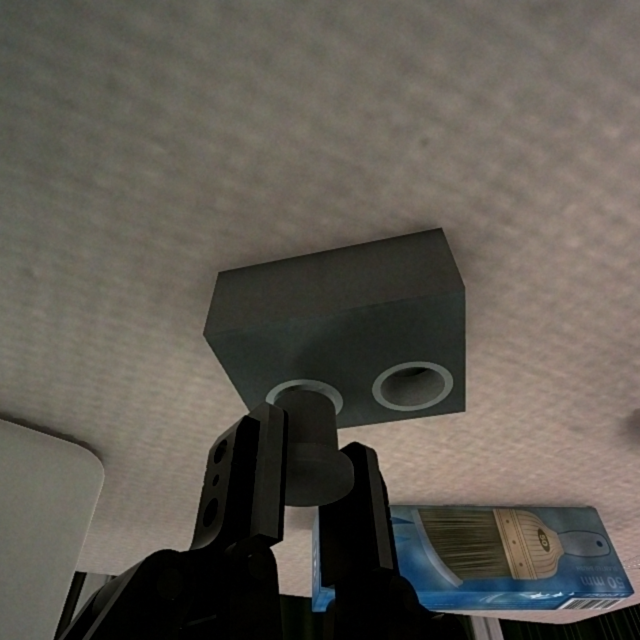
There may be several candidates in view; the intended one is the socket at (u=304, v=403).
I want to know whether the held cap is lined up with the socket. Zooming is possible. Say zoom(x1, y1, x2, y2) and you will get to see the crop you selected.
zoom(140, 290, 410, 560)
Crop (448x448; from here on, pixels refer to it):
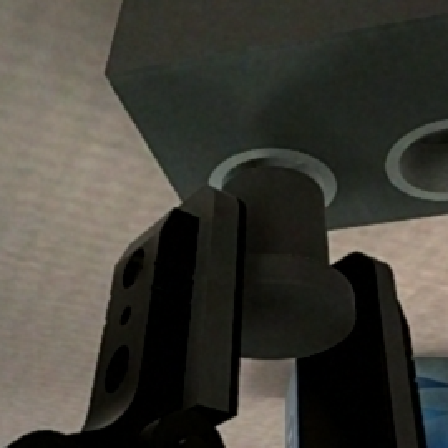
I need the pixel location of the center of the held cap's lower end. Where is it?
(271, 194)
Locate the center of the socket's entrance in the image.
(272, 188)
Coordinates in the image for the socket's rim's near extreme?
(273, 156)
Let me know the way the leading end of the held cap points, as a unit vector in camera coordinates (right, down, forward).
[-0.01, -0.69, 0.72]
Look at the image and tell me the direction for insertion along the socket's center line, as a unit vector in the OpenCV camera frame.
[-0.01, -0.69, 0.72]
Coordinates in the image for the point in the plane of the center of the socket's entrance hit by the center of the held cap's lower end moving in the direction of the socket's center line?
(272, 146)
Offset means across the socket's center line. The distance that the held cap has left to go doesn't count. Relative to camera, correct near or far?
Far
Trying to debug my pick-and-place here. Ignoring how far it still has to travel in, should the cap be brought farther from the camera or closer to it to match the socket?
Farther
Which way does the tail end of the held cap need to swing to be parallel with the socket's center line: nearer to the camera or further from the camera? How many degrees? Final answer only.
0.0°
